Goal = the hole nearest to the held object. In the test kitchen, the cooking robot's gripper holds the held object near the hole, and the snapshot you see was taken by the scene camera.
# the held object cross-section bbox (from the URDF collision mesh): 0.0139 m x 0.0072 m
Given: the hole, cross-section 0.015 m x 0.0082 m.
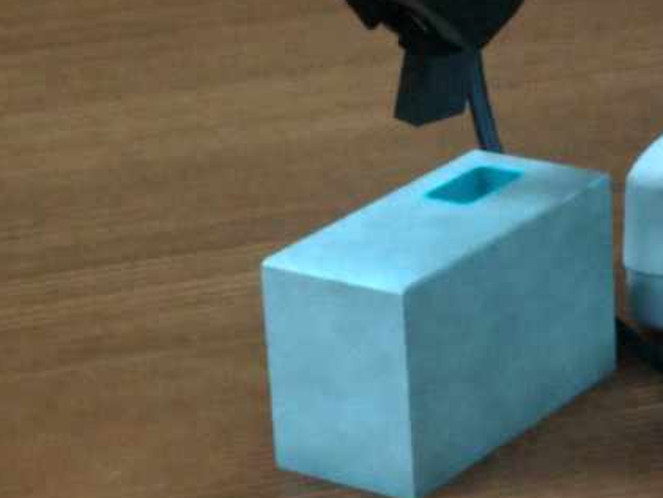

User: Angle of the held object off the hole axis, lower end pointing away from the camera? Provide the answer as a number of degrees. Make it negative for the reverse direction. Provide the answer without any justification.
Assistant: +1
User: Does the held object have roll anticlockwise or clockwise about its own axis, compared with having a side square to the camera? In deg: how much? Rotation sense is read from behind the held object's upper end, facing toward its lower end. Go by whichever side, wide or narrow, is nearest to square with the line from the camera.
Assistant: 33 degrees clockwise
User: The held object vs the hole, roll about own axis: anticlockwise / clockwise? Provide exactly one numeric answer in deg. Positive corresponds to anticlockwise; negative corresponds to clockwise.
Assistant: -2
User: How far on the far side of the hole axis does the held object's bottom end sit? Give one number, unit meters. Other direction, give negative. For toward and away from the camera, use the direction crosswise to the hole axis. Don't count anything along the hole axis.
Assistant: -0.0013
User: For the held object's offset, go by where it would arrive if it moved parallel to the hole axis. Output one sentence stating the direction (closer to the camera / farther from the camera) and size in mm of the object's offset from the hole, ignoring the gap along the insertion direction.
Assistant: The object is 1.3 mm closer to the camera.
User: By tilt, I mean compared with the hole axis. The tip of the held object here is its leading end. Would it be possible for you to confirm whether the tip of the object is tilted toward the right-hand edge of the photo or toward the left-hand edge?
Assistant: It is tilted toward the left-hand edge.
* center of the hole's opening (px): (473, 184)
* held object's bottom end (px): (429, 114)
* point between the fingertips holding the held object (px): (468, 7)
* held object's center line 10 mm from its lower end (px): (440, 49)
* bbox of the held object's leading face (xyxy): [392, 103, 465, 127]
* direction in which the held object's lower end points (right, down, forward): [-0.15, 0.90, 0.41]
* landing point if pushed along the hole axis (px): (433, 190)
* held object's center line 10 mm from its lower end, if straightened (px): (425, 48)
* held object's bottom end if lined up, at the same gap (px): (470, 109)
